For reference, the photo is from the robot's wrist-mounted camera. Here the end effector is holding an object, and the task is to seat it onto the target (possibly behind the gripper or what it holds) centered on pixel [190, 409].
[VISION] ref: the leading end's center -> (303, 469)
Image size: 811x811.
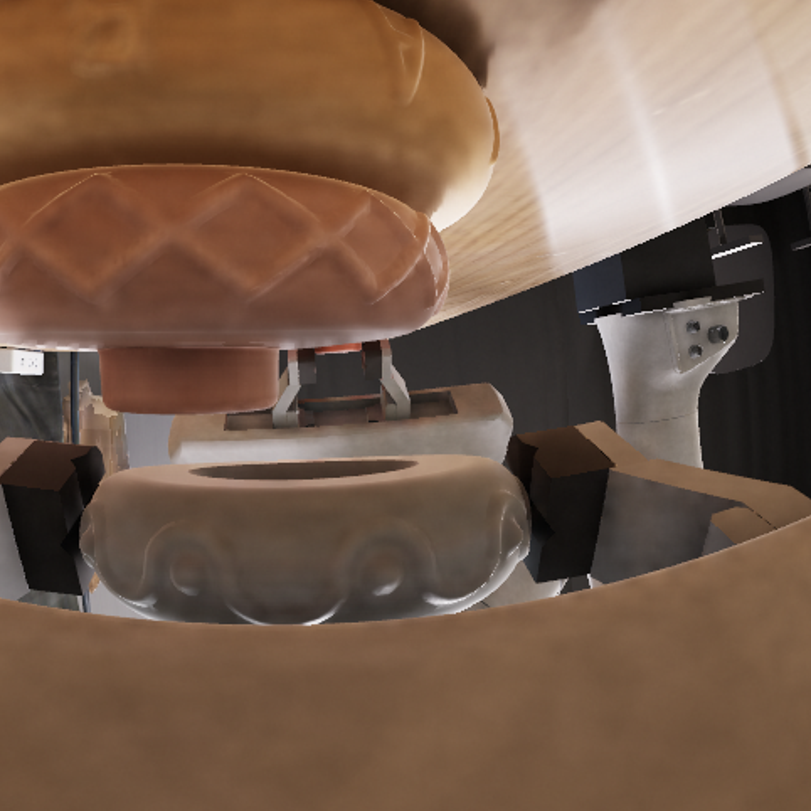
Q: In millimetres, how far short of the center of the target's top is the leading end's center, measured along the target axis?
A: 8.9 mm
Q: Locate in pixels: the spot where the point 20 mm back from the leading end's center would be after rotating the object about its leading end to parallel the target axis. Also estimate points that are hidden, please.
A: (311, 598)
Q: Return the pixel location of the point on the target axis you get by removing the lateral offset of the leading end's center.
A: (193, 468)
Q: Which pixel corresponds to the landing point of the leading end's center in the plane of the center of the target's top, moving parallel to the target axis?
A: (300, 407)
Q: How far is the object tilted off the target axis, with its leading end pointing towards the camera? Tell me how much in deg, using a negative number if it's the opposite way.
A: -5
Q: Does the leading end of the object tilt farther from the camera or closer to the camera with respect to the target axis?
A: Farther
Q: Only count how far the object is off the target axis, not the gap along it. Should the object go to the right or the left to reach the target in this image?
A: The left
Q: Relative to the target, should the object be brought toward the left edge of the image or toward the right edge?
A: It should be brought toward the left edge.
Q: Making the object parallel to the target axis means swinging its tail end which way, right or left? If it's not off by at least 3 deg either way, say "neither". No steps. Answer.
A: neither
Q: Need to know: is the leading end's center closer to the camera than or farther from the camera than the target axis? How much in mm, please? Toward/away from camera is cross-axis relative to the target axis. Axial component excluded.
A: Can't tell exactly from this view: somewhere between 7.0 mm closer and 3.0 mm farther. A closer look or another angle would help.
